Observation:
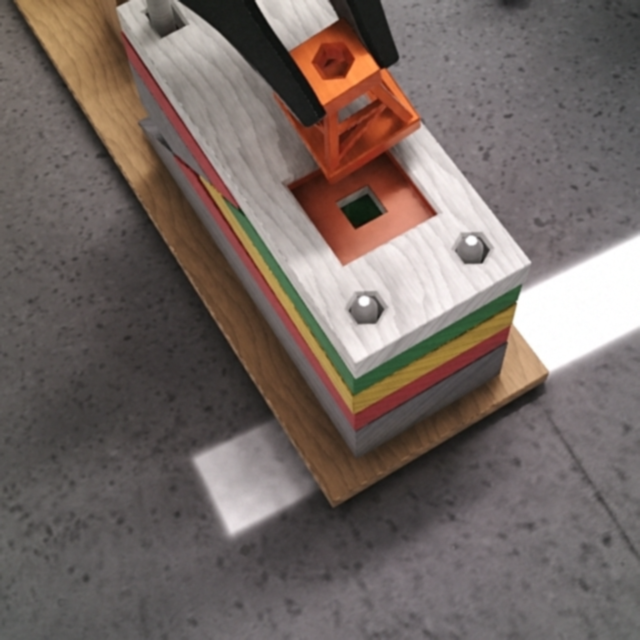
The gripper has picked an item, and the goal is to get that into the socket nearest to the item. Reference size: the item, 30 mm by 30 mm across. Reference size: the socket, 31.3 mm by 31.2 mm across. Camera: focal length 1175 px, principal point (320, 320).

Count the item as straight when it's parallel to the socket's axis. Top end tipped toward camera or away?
toward
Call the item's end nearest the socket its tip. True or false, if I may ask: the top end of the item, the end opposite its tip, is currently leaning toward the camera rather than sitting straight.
True
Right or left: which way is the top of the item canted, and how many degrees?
Left, 5 degrees
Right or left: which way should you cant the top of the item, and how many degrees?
Right, 5 degrees
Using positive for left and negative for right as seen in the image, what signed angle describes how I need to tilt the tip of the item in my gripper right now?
5°
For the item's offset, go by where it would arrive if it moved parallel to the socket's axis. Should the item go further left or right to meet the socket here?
right
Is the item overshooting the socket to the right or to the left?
left
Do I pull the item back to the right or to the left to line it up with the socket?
right
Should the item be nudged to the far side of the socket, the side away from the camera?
No
